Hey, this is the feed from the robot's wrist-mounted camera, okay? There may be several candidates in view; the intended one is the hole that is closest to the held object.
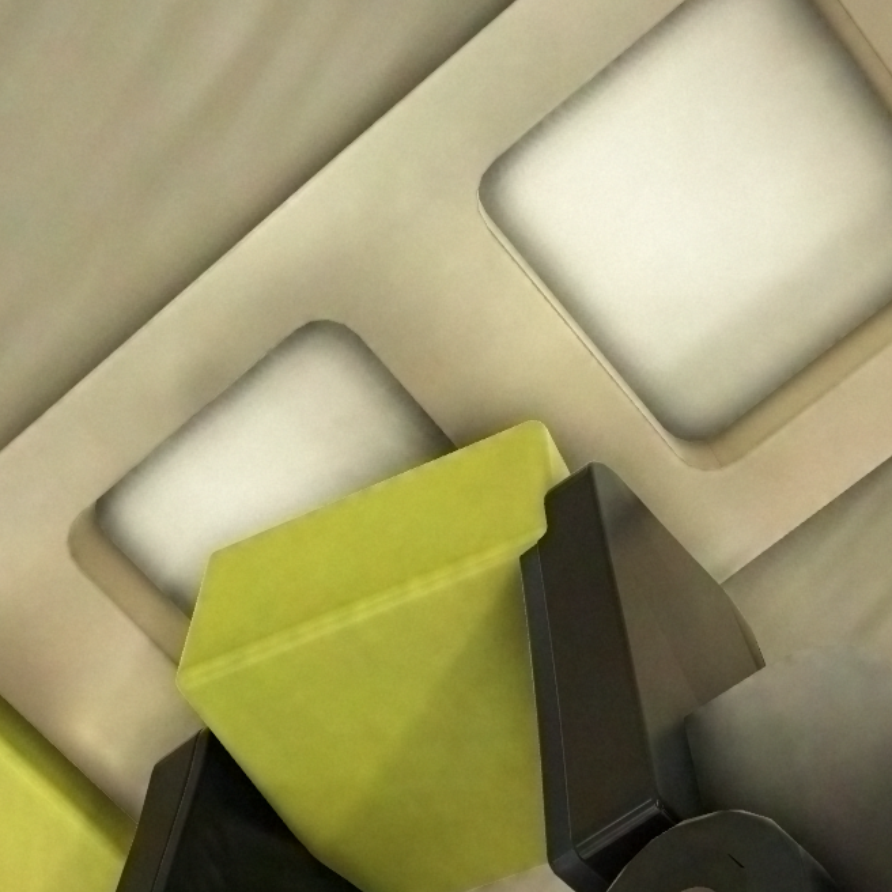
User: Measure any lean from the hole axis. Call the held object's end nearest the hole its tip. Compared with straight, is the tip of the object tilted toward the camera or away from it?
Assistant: The tip is tilted 13° toward the camera.

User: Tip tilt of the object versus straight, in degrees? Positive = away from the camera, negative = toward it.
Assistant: -13°

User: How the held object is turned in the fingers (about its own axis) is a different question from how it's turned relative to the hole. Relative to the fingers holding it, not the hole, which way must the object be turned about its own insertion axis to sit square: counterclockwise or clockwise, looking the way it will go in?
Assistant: Counterclockwise

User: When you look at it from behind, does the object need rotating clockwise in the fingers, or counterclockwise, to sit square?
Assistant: counterclockwise

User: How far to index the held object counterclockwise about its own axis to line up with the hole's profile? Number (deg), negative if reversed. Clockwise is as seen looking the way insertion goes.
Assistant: +14

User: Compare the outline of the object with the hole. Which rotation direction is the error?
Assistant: Clockwise

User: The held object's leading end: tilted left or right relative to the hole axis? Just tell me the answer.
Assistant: Left

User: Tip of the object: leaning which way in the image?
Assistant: Left

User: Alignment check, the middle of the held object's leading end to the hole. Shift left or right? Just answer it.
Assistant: Left

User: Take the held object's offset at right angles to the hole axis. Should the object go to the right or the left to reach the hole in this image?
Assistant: The left

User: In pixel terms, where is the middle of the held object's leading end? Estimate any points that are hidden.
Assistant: (450, 614)

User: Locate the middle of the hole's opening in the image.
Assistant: (315, 561)

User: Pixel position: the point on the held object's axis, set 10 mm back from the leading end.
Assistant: (450, 693)

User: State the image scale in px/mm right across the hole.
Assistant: 10.6

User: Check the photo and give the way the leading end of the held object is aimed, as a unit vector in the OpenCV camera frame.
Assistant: [-0.04, -0.51, 0.86]

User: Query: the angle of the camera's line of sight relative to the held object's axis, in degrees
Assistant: 38

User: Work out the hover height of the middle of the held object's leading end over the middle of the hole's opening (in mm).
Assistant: 12

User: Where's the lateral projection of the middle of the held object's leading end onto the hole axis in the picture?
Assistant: (299, 614)

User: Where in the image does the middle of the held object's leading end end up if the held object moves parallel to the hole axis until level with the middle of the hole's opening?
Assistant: (452, 562)
